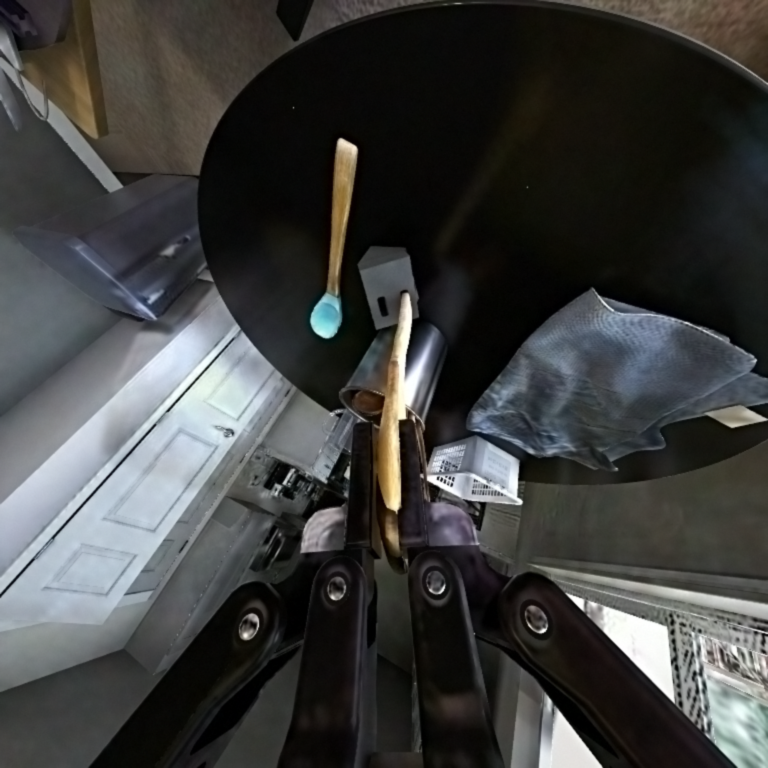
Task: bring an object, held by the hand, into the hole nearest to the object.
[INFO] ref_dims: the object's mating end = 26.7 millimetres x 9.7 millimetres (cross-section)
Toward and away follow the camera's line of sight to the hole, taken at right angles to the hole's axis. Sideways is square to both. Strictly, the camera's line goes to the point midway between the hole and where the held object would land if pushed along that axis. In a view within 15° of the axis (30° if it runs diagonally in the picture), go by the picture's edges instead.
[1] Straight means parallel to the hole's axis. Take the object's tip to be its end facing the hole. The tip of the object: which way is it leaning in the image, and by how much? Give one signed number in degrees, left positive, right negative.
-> -8°

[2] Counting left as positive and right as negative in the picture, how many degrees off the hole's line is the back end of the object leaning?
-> 8°

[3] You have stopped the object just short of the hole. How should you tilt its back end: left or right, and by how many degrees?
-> Right, 8°

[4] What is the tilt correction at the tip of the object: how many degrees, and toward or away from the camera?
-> 14° toward the camera

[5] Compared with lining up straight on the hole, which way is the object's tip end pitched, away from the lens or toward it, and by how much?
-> Away from the lens, 14°

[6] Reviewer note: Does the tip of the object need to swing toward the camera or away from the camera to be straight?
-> The tip needs to swing 14° toward the camera.
